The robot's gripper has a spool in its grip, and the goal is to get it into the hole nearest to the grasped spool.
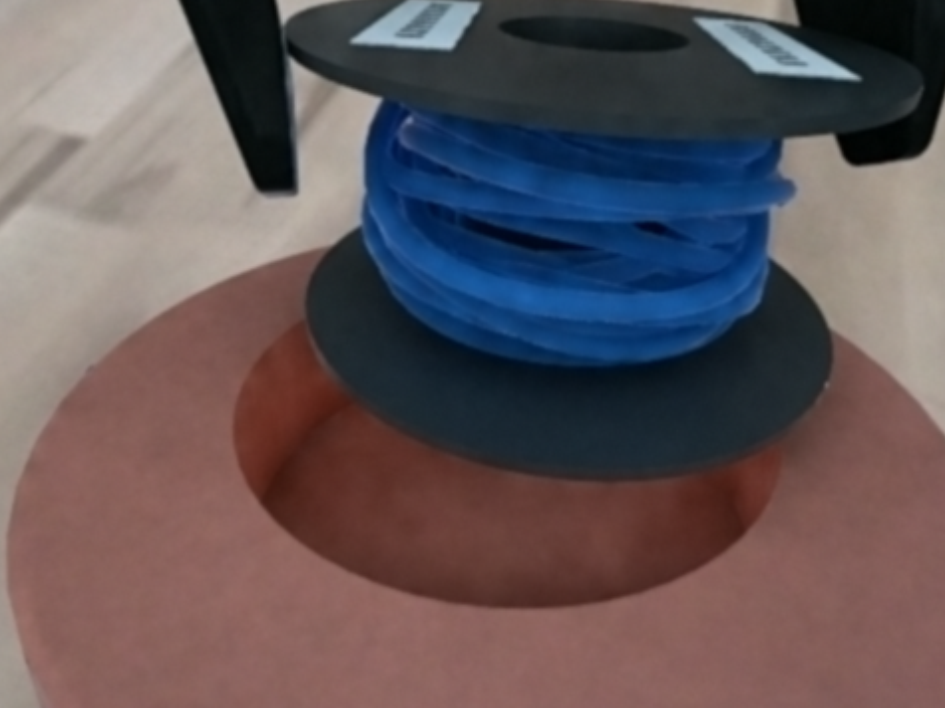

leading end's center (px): [564, 294]
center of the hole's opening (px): [509, 381]
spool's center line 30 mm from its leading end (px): [587, 85]
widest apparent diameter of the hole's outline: 550 px
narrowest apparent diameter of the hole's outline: 334 px
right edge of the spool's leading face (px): [816, 317]
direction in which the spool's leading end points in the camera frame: [-0.06, 0.90, 0.44]
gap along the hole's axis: 10.9 mm
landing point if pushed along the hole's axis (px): [558, 359]
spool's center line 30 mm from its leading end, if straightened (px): [582, 82]

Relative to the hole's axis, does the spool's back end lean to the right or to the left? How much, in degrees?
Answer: right, 1°

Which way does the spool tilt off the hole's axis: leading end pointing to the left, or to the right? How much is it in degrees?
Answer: left, 1°

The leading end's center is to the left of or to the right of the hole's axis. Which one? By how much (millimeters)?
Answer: right, 6.8 mm

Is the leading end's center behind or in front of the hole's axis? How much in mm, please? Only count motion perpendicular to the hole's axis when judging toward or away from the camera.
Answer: behind, 6.9 mm

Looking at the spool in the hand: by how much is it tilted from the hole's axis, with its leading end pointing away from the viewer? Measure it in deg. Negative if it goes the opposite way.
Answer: 3

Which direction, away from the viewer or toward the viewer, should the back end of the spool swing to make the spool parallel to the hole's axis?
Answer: away
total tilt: 4°
